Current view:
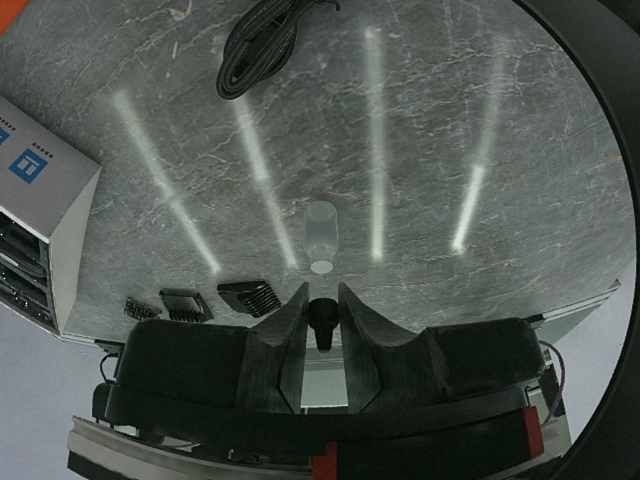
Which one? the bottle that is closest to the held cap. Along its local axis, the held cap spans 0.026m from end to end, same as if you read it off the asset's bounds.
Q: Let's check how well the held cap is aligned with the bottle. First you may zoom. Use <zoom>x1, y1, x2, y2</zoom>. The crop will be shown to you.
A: <zoom>250, 250, 380, 380</zoom>
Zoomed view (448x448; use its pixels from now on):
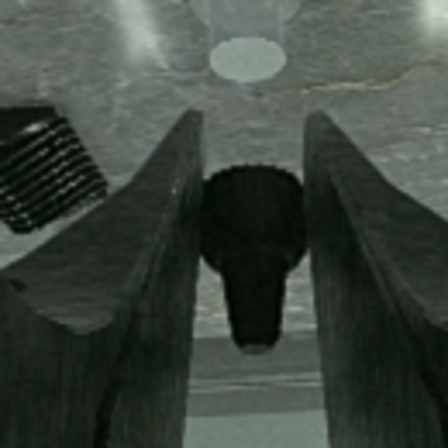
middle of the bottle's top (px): [247, 60]
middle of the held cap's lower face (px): [252, 188]
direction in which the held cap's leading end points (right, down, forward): [-0.02, -0.75, 0.66]
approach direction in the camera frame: [-0.01, -0.75, 0.66]
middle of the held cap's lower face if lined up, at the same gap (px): [249, 163]
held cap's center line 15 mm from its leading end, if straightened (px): [254, 280]
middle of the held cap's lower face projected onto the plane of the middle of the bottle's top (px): [249, 87]
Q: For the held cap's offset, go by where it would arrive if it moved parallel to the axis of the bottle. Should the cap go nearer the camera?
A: Yes
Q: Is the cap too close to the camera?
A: No.
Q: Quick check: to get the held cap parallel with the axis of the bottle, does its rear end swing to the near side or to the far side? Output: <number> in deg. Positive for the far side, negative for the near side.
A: 0
